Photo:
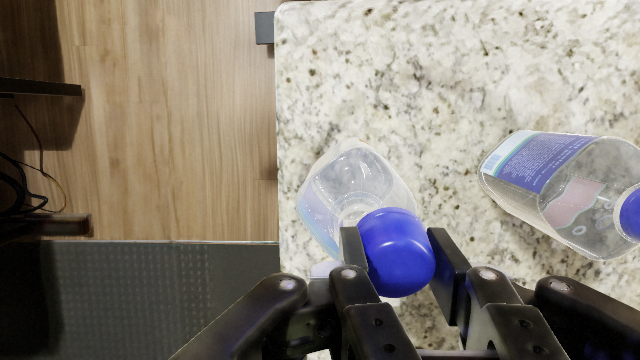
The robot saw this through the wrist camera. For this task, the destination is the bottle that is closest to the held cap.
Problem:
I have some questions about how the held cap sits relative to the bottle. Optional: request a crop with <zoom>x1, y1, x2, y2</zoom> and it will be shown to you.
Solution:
<zoom>320, 160, 480, 320</zoom>
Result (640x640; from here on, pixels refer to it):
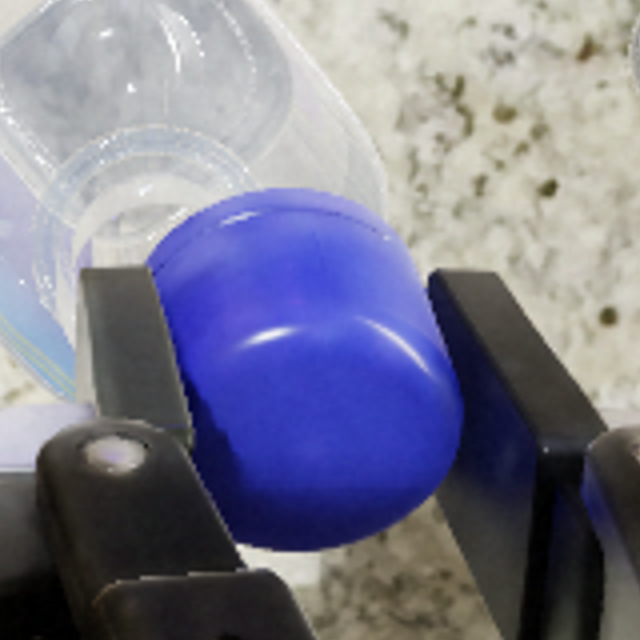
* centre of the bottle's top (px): [161, 292]
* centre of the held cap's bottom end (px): [273, 307]
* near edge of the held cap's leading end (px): [241, 191]
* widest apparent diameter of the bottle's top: 213 px
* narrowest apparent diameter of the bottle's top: 201 px
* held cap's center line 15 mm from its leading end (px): [297, 401]
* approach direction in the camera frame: [0.05, -0.16, 0.99]
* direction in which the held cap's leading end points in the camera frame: [-0.01, -0.48, 0.87]
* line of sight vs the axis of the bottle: 17 degrees
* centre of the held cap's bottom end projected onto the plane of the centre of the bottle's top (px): [252, 253]
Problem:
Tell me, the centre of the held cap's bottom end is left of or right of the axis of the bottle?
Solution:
right
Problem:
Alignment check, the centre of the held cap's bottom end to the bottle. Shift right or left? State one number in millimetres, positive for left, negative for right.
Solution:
11.7
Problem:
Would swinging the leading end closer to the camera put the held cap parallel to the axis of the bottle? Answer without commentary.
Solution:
no
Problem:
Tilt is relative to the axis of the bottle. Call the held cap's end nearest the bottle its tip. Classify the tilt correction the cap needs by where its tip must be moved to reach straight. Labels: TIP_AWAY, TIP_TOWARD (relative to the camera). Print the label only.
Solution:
TIP_AWAY
